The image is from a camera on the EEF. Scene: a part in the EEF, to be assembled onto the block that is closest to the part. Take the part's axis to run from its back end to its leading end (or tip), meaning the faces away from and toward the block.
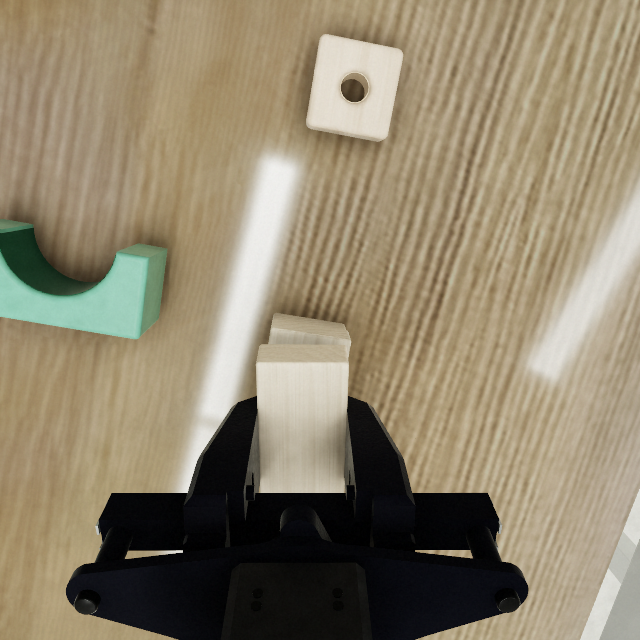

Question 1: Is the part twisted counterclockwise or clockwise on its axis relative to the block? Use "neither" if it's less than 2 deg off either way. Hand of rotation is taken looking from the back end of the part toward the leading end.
Counterclockwise

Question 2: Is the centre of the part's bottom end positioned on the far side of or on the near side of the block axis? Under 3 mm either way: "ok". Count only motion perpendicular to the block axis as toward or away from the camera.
ok

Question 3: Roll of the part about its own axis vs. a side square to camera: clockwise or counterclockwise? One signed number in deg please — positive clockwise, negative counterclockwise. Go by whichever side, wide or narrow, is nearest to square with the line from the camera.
-1

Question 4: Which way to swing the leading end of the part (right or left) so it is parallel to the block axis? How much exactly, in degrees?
1 deg left

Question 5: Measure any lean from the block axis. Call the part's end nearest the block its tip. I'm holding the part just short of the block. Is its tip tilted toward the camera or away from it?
Toward the camera.

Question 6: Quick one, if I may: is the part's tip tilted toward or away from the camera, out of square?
Toward

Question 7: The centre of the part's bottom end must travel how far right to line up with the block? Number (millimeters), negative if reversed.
-1.7

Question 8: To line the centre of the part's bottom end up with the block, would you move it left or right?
Left
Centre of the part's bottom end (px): (302, 420)
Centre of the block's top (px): (297, 412)
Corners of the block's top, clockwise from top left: (270, 326), (353, 339), (323, 492), (245, 482)
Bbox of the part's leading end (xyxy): [259, 343, 346, 489]
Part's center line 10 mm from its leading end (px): (302, 437)
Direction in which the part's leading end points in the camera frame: [-0.01, -0.39, 0.92]
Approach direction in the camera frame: [-0.03, -0.24, 0.97]
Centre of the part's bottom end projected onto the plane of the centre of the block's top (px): (302, 413)
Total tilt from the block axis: 9 deg
